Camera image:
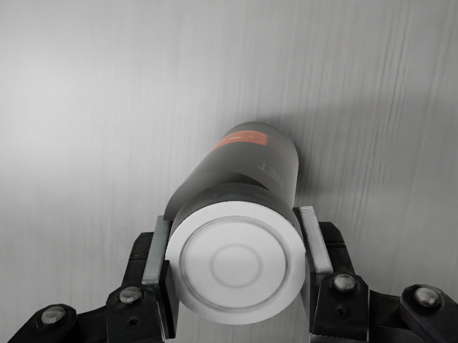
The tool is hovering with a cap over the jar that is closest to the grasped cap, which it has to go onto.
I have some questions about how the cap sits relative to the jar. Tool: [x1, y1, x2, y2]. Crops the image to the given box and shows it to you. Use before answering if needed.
[100, 63, 380, 343]
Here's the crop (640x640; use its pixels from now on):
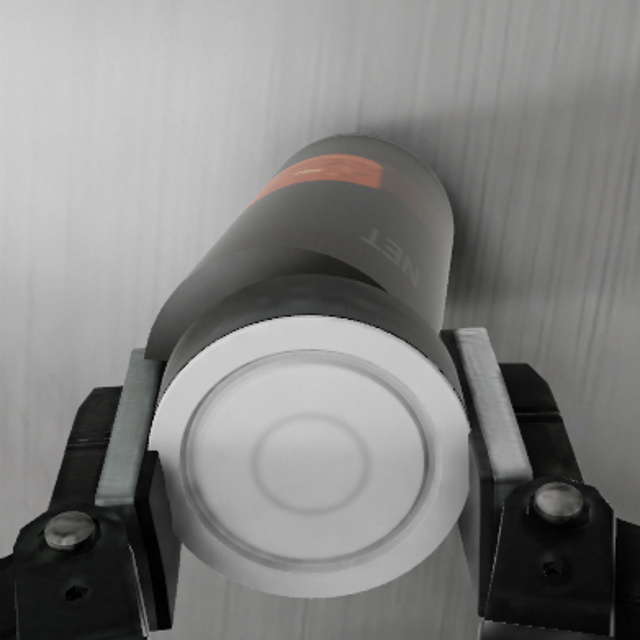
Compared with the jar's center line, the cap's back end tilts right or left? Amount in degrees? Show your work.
Leading end at (310, 413)
10 mm back along its center line: (310, 453)
If it were straight, that would be at (299, 445)
The difference has a component of 13.4 px right
At about 7.96 px/mm, that's 13.4 / 7.96 = 1.7 mm
Its back end leans asin(1.7 / 10) = 10° that way, so its leading end points left
Answer: right, 10°
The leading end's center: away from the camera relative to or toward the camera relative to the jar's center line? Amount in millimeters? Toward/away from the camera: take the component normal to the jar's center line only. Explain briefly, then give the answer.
Leading end at (310, 413), jar at (284, 388)
Gap along the axis ≈ 3.8 mm
Pushed straight on, it lands at (314, 401)
Its miss has a component of 1.3 px away from the camera
Scale that way ≈ 6.64 px/mm
Offset = 1.3 / 6.64 = 0.2 mm
Answer: away, 0.2 mm
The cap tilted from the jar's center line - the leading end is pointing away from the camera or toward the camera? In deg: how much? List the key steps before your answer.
Leading end at (310, 413)
10 mm back along its center line: (310, 453)
If it were straight, that would be at (299, 445)
The difference has a component of 3.9 px away from the camera
At about 7.14 px/mm, that's 3.9 / 7.14 = 0.5 mm
Its back end leans asin(0.5 / 10) = 3° that way, so its leading end points toward the camera
Answer: toward, 3°
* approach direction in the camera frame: [0.16, -0.27, 0.95]
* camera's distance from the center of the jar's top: 15.9 cm
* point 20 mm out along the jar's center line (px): (257, 453)
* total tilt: 10°
